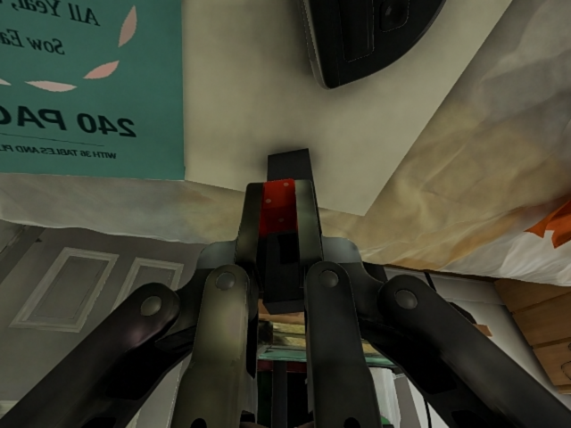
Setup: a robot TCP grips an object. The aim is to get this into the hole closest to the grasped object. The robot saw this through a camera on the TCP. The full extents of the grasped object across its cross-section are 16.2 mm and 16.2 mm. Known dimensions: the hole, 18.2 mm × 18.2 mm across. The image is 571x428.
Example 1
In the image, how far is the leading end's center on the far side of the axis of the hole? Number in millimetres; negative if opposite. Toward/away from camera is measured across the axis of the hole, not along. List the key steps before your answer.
Leading end at (279, 218), hole at (293, 247)
Gap along the axis ≈ 22.1 mm
Pushed straight in, it lands at (288, 245)
Its miss has a component of 3.1 px further from the camera
Scale that way ≈ 1.59 px/mm
Offset = 3.1 / 1.59 = 1.9 mm
Answer: 1.9
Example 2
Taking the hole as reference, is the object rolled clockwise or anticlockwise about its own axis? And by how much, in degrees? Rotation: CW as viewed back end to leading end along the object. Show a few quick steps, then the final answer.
Across its leading end, its midline runs from (262, 220) to (296, 215)
Matched to the hole, that would run from (262, 219) to (297, 217)
So it's rolled about 7° anticlockwise
Answer: 7° anticlockwise
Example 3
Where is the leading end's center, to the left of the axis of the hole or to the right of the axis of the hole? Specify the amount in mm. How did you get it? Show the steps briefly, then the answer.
Leading end at (279, 218), hole at (293, 247)
Gap along the axis ≈ 22.1 mm
Pushed straight in, it lands at (288, 245)
Its miss has a component of 4.5 px to the left
Scale that way ≈ 1.93 px/mm
Offset = 4.5 / 1.93 = 2.3 mm
Answer: 2.3 mm left
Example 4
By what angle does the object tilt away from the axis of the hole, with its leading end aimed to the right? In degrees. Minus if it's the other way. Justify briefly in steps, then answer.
Leading end at (279, 218)
10 mm back along its center line: (278, 202)
If it were straight, that would be at (274, 203)
The difference has a component of 3.5 px to the right
At about 2.36 px/mm, that's 3.5 / 2.36 = 1.5 mm
Its back end leans asin(1.5 / 10) = 9° that way, so its leading end points to the left
Answer: -9
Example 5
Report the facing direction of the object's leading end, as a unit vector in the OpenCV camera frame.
[0.04, 0.67, 0.74]
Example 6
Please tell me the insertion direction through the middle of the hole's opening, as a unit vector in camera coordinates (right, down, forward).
[0.19, 0.65, 0.74]
